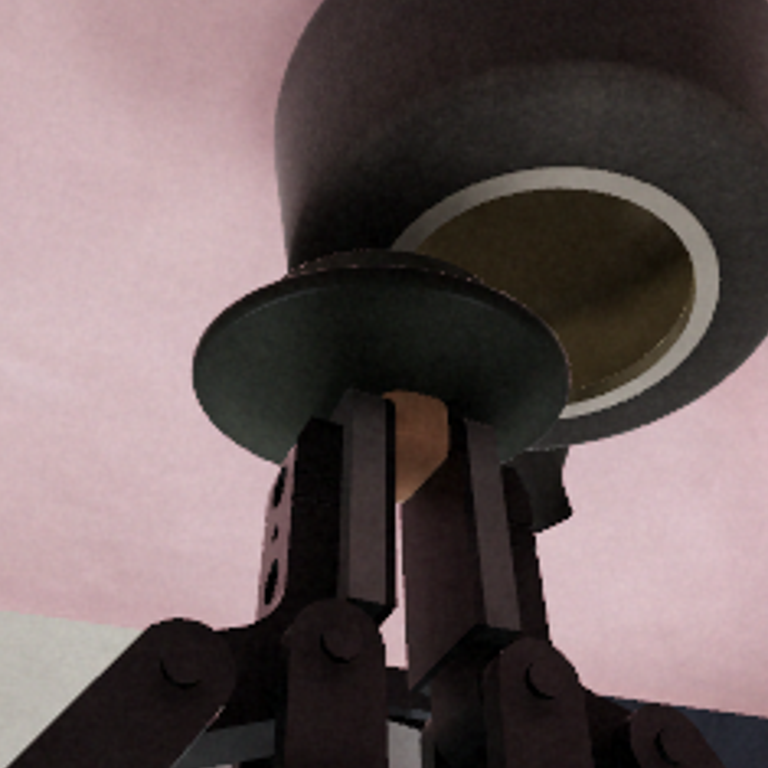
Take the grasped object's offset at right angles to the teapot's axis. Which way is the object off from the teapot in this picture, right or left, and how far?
Left, 26.8 mm
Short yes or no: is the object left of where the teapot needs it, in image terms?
Yes
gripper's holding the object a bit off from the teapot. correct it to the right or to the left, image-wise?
to the right
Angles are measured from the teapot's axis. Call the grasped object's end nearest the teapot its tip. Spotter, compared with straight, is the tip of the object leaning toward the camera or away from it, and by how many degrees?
Toward the camera, 9°
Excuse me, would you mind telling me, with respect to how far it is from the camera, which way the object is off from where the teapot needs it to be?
Too near the camera
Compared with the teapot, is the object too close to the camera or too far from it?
Too close
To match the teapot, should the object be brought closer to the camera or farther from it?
Farther
